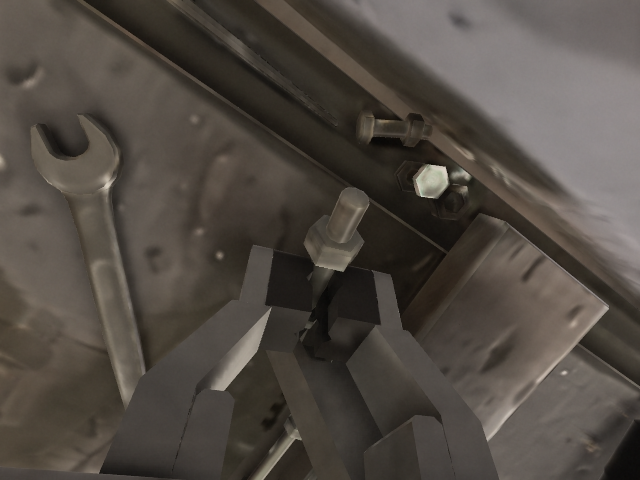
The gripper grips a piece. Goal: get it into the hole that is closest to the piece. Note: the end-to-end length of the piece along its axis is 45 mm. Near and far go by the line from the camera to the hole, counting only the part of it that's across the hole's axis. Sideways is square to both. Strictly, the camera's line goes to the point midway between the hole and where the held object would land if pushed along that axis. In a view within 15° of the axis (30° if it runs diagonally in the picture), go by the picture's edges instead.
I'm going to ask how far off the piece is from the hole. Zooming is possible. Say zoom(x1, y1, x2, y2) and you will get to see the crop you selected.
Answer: zoom(170, 160, 420, 410)
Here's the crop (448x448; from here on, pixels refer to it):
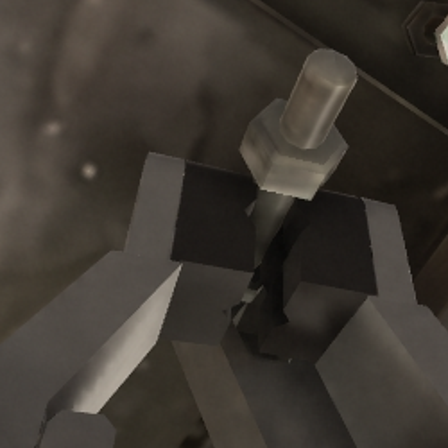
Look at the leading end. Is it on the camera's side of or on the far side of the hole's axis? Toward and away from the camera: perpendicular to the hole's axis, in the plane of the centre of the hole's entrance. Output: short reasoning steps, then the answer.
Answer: Leading end at (233, 270), hole at (271, 326)
Gap along the axis ≈ 7.1 mm
Pushed straight in, it lands at (222, 292)
Its miss has a component of 5.7 px away from the camera
Scale that way ≈ 5.22 px/mm
Offset = 5.7 / 5.22 = 1.1 mm
So: Far side
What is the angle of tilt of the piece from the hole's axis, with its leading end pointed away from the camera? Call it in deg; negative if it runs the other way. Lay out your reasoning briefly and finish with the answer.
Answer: Leading end at (233, 270)
30 mm back along its center line: (291, 151)
If it were straight, that would be at (291, 141)
The difference has a component of 8.3 px towards the camera
At about 5.32 px/mm, that's 8.3 / 5.32 = 1.6 mm
Its back end leans asin(1.6 / 30) = 3° that way, so its leading end points away from the camera
So: +3
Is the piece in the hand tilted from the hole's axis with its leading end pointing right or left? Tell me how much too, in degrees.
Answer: Left, 1 deg
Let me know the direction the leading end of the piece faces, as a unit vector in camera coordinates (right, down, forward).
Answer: [-0.29, 0.65, 0.71]
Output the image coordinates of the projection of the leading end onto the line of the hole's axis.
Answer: (284, 305)
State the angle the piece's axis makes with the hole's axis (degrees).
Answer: 3 deg
